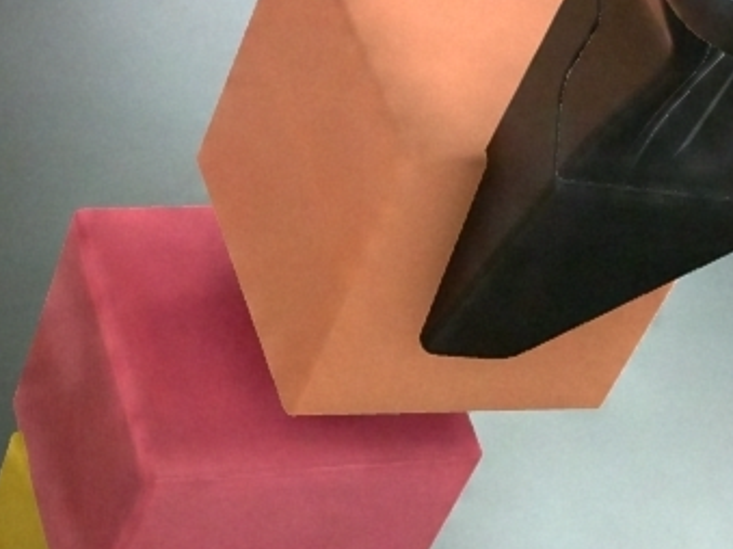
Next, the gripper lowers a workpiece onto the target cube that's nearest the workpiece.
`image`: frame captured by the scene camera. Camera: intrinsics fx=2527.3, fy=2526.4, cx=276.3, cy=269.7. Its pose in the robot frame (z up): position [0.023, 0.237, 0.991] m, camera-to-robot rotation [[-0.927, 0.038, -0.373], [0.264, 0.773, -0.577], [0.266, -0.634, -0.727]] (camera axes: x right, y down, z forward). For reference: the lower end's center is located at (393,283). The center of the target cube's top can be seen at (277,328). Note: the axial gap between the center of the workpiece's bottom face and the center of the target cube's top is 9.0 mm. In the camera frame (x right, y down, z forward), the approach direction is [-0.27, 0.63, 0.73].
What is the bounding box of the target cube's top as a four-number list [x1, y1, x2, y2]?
[69, 195, 490, 481]
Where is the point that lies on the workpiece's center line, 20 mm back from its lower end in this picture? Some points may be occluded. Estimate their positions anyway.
(461,143)
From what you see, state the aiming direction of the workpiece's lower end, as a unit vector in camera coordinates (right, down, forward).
[-0.30, 0.68, 0.67]
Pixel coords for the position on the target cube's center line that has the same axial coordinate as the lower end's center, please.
(301,274)
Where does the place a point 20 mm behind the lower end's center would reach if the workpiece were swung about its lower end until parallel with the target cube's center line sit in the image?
(456,152)
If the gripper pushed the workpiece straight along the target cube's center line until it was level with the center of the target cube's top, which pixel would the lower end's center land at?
(368,337)
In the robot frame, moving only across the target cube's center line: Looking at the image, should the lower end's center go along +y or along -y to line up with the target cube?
-y
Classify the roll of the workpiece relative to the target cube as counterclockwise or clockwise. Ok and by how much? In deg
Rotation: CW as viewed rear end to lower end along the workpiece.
1 deg clockwise
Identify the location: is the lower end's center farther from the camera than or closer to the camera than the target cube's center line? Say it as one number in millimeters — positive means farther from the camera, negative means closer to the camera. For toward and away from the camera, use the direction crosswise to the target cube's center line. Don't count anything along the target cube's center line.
+4.2
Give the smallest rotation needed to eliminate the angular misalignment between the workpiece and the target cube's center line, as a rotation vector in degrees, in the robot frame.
[-3, 3, 0]
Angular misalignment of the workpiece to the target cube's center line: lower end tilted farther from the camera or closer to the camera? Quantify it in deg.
4 deg closer
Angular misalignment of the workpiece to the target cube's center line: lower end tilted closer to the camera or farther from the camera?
closer
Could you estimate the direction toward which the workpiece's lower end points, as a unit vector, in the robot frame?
[0.05, 0.06, -1.00]
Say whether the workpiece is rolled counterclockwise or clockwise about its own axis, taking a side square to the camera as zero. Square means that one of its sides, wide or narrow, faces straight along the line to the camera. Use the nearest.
counterclockwise
